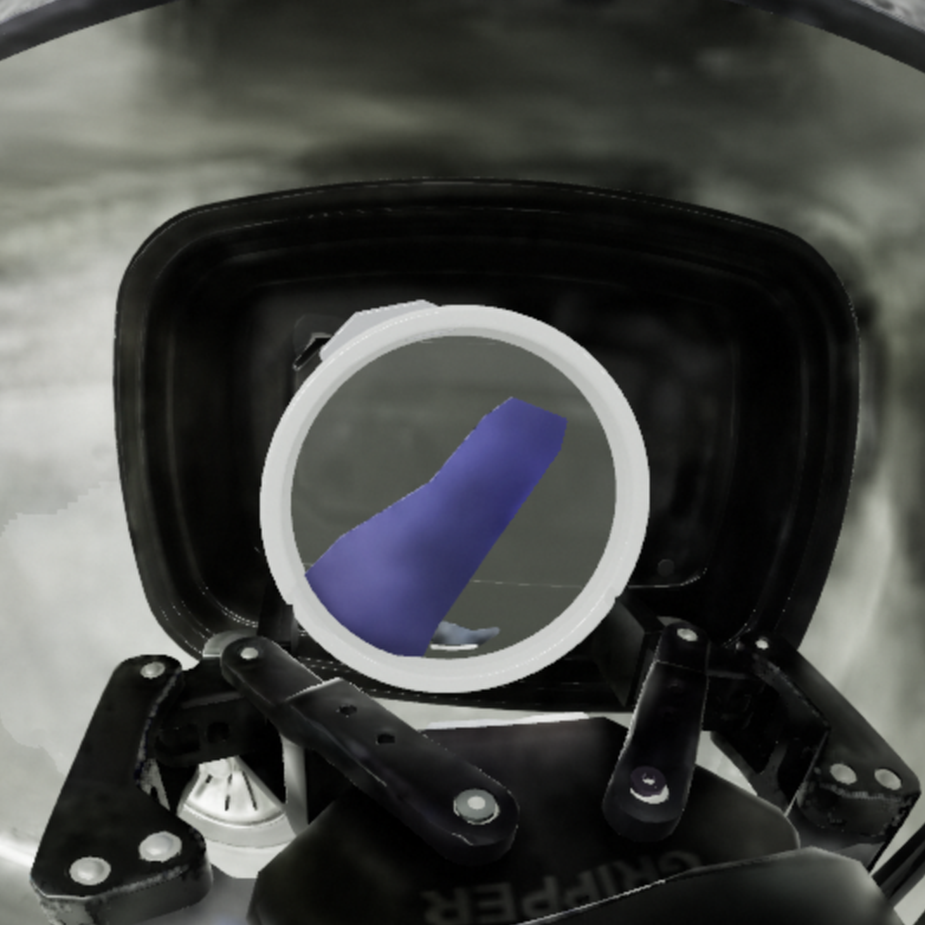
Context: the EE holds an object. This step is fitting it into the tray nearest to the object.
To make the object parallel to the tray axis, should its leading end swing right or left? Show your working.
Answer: Leading end at (453, 514)
10 mm back along its center line: (462, 526)
If it were straight, that would be at (452, 527)
The difference has a component of 9.6 px right
At about 4.53 px/mm, that's 9.6 / 4.53 = 2.1 mm
Its back end leans asin(2.1 / 10) = 12° that way, so its leading end points left
So: right
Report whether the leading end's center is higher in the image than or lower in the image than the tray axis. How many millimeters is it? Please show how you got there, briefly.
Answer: Leading end at (453, 514), tray at (494, 467)
Gap along the axis ≈ 24.0 mm
Pushed straight in, it lands at (455, 488)
Its miss has a component of 23.8 px down in the image
Scale that way ≈ 3.6 px/mm
Offset = 23.8 / 3.6 = 6.6 mm
So: lower, 6.6 mm
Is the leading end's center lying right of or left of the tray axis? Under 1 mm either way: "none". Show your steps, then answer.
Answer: Leading end at (453, 514), tray at (494, 467)
Gap along the axis ≈ 24.0 mm
Pushed straight in, it lands at (455, 488)
Its miss has a component of 37.6 px left
Scale that way ≈ 3.67 px/mm
Offset = 37.6 / 3.67 = 10.2 mm
So: left
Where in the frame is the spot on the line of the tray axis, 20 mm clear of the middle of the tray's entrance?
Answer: (498, 486)
